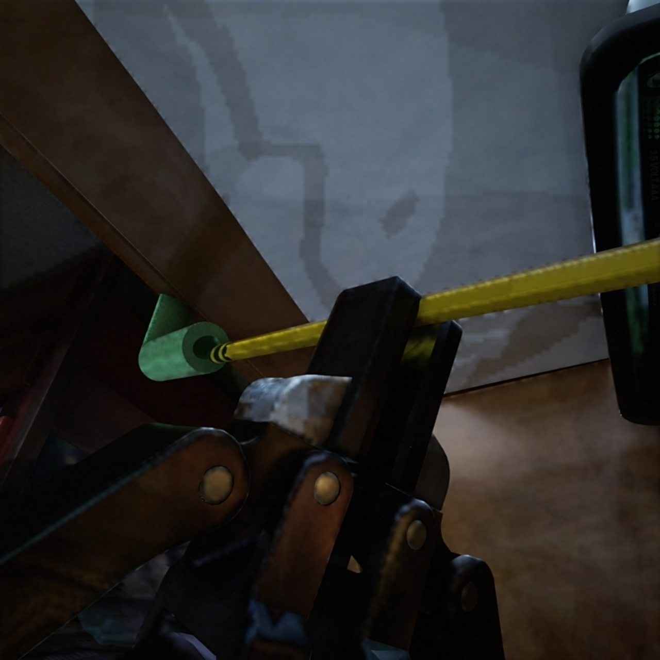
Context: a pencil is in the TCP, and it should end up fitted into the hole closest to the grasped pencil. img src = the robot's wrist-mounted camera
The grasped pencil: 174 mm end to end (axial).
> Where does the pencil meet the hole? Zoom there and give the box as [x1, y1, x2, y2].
[160, 310, 260, 410]
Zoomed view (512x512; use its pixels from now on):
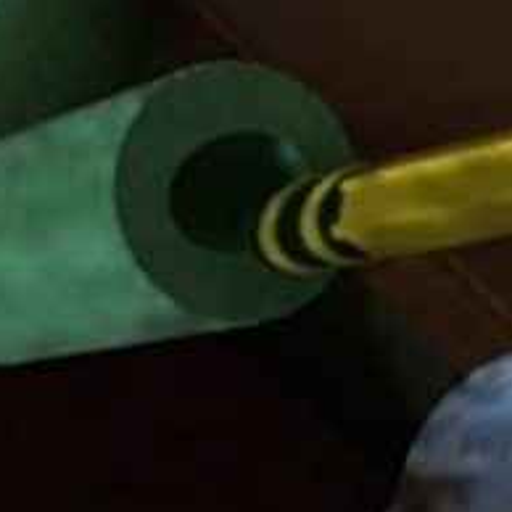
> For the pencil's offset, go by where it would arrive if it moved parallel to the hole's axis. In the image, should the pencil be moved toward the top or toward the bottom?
Top
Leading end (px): (297, 231)
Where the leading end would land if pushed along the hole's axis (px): (254, 241)
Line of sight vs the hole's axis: 23°
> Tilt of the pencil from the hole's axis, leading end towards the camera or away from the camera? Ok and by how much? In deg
1° towards
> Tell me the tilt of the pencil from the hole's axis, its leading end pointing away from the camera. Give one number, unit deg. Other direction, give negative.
-1
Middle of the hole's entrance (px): (240, 191)
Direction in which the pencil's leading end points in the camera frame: [-0.59, 0.13, 0.79]
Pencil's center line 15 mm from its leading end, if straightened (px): (391, 210)
